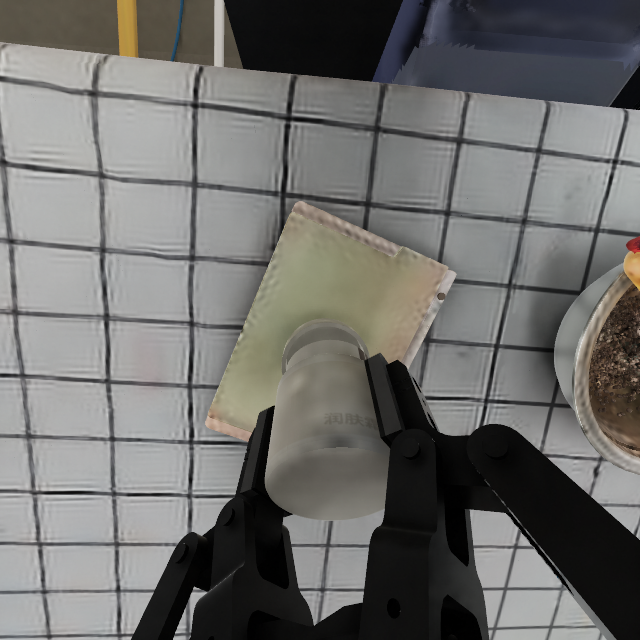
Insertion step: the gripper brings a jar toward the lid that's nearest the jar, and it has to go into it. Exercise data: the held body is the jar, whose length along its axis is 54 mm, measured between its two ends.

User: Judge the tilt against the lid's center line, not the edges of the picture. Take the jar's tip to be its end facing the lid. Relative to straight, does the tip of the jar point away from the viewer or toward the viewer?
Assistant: toward
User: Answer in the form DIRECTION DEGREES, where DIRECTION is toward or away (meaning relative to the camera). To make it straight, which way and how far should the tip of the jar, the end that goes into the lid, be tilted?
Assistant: away 21
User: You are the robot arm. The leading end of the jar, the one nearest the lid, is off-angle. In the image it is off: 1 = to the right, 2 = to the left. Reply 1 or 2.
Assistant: 1
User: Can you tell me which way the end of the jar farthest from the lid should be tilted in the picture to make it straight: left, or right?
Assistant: Right
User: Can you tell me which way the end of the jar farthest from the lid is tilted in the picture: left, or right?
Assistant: Left
